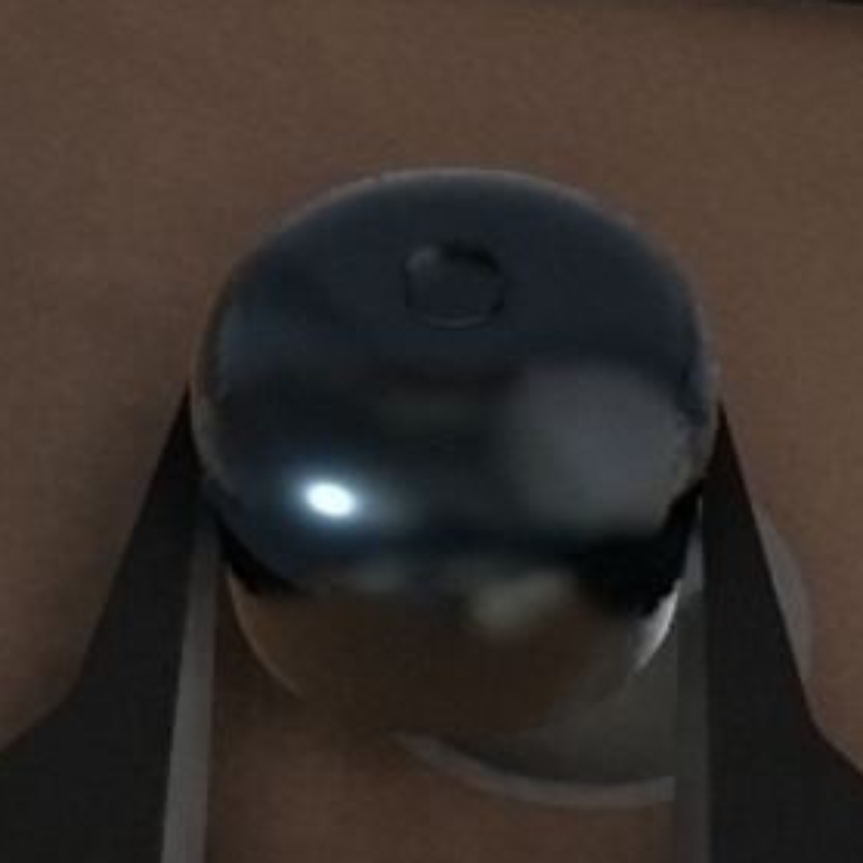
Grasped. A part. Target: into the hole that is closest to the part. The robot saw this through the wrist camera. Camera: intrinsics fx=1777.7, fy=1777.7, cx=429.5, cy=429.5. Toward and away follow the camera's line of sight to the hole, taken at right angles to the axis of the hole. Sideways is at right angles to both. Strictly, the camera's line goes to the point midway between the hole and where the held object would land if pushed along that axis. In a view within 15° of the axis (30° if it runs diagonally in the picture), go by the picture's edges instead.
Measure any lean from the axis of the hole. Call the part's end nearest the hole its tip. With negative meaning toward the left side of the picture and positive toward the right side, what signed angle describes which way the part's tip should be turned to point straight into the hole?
-8°
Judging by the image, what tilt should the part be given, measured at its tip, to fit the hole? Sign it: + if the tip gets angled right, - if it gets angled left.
-8°
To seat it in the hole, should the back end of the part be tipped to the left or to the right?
right
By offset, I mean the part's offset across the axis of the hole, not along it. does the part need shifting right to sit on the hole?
yes
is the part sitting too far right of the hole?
no
